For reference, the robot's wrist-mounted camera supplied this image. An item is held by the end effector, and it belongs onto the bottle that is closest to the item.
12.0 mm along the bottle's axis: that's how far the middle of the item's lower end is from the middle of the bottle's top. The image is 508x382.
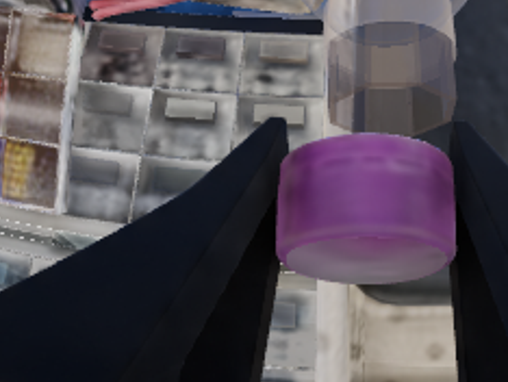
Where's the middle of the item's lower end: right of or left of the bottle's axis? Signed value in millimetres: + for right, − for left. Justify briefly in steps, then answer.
Leading end at x=366, y=173, bottle at x=391, y=112
Gap along the axis ≈ 12.0 mm
Pushed straight on, it lands at x=365, y=113
Its miss has a component of 25.6 px left
Scale that way ≈ 5.45 px/mm
Offset = 25.6 / 5.45 = 4.7 mm
Answer: -4.7
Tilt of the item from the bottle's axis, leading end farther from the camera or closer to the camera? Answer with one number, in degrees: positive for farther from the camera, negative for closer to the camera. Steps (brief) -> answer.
If it were straight, the item would be seen about 70° from end-on
It's seen about 64° from end-on
Its rear end leans 70 - 64 = 6° closer to the camera, so its leading end points farther from the camera
Answer: 6
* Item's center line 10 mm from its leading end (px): x=366, y=225
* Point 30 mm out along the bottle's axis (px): x=395, y=270
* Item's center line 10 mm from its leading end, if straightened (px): x=366, y=226
